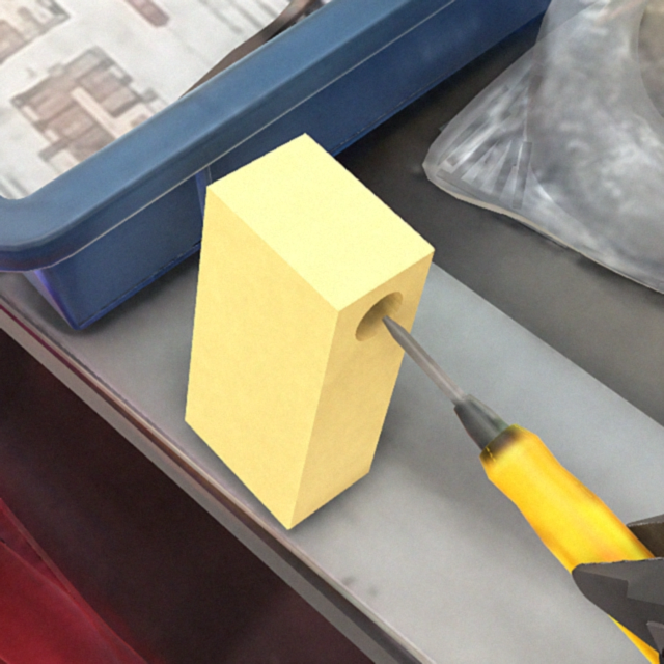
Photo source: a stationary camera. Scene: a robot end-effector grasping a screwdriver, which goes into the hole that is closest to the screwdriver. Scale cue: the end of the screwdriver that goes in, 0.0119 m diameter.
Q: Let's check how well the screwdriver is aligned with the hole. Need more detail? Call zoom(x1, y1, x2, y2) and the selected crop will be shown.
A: zoom(280, 220, 510, 450)
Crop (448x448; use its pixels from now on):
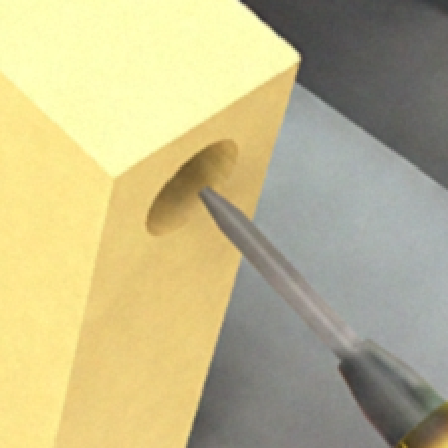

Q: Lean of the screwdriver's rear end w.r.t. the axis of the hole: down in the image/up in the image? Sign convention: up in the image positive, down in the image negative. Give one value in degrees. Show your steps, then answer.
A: Leading end at (203, 190)
30 mm back along its center line: (375, 377)
If it were straight, that would be at (385, 361)
The difference has a component of 18.3 px down in the image
At about 8.89 px/mm, that's 18.3 / 8.89 = 2.1 mm
Its rear end leans asin(2.1 / 30) = 4° that way, so its leading end points up in the image
So: -4

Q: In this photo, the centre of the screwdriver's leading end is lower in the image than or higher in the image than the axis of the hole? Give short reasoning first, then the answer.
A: Leading end at (203, 190), hole at (192, 188)
Gap along the axis ≈ 1.4 mm
Pushed straight in, it lands at (194, 182)
Its miss has a component of 5.9 px up in the image
Scale that way ≈ 8.58 px/mm
Offset = 5.9 / 8.58 = 0.7 mm
So: Higher

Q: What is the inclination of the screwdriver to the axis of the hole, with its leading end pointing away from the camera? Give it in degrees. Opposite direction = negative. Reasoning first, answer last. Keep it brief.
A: Leading end at (203, 190)
30 mm back along its center line: (375, 377)
If it were straight, that would be at (385, 361)
The difference has a component of 6.4 px away from the camera
At about 2.45 px/mm, that's 6.4 / 2.45 = 2.6 mm
Its rear end leans asin(2.6 / 30) = 5° that way, so its leading end points toward the camera
So: -5
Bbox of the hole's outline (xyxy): [146, 139, 237, 236]
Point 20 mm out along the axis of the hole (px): (311, 300)
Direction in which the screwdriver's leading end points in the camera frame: [-0.64, -0.71, 0.30]
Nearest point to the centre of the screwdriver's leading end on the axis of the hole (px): (200, 196)
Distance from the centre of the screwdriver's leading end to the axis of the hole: 0.9 mm
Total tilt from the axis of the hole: 6°
